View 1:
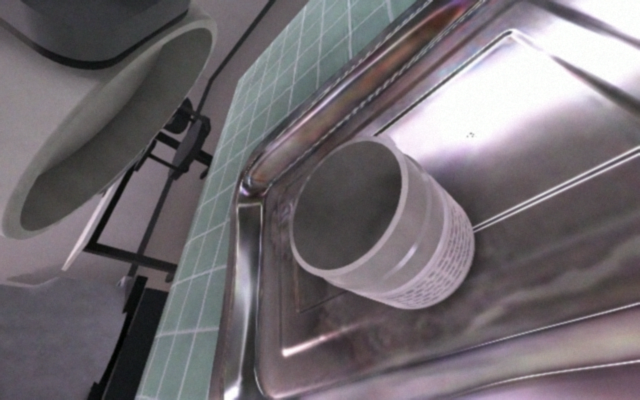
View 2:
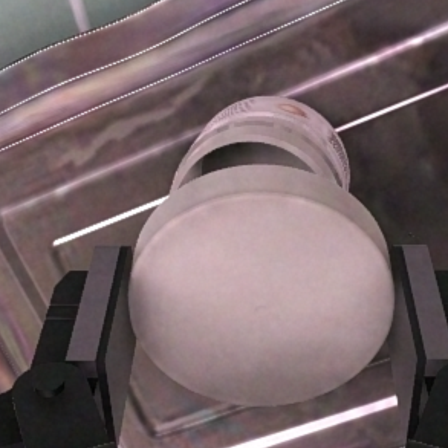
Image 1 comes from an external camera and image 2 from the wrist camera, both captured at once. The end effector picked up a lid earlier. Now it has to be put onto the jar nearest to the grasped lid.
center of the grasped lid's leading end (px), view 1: (134, 128)
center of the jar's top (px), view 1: (338, 200)
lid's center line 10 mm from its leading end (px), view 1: (83, 91)
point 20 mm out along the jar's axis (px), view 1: (289, 169)
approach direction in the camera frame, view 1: [0.69, 0.41, 0.59]
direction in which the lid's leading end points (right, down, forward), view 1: [0.70, 0.59, 0.40]
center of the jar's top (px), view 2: (252, 220)
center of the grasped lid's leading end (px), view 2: (261, 276)
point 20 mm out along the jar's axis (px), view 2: (242, 247)
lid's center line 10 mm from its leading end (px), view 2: (261, 306)
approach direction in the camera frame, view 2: [0.10, -0.40, 0.91]
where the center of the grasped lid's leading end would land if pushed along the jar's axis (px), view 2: (285, 199)
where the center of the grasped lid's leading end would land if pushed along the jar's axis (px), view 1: (315, 222)

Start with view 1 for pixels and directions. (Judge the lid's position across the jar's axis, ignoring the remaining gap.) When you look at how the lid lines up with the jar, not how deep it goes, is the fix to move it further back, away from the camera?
No

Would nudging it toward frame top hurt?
No

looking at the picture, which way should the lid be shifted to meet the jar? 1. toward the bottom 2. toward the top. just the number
2

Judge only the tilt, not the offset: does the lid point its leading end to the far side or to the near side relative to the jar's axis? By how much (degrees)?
near side, 12°

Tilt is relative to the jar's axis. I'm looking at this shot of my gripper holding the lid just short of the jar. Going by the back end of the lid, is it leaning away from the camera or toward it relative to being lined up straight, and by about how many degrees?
Away from the camera, 12°

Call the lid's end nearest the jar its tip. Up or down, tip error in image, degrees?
Down 8°

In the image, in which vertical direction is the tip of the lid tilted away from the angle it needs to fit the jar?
Down

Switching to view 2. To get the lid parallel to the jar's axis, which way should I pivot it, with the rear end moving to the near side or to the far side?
near side

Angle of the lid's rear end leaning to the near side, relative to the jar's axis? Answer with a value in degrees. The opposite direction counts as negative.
-11

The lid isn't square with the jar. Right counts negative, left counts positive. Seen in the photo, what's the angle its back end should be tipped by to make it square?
10°

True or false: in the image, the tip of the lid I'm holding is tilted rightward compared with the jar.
False
